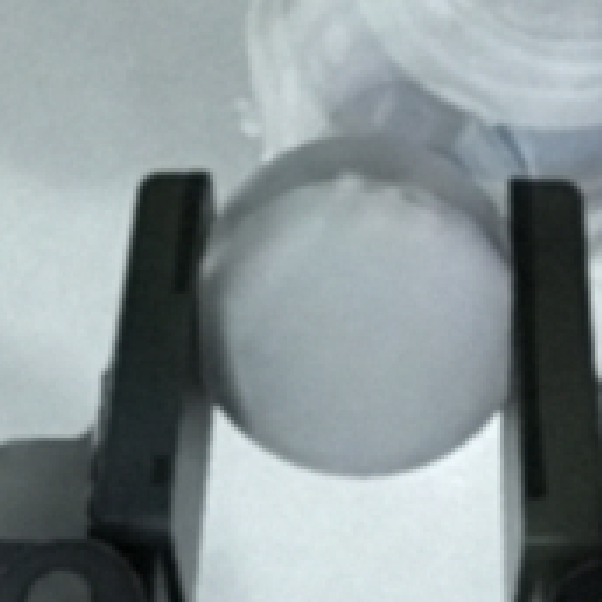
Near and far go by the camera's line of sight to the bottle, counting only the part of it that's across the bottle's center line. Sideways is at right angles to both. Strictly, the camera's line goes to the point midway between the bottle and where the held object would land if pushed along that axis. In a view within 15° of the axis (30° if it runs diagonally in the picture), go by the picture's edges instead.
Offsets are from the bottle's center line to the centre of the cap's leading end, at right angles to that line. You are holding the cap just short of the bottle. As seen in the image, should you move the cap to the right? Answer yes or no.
Yes
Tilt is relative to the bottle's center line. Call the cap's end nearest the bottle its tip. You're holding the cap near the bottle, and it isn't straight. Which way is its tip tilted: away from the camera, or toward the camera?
away
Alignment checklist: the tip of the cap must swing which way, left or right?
right
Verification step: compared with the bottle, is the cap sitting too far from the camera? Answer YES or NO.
NO
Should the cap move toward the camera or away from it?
away
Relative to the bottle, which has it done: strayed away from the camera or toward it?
toward
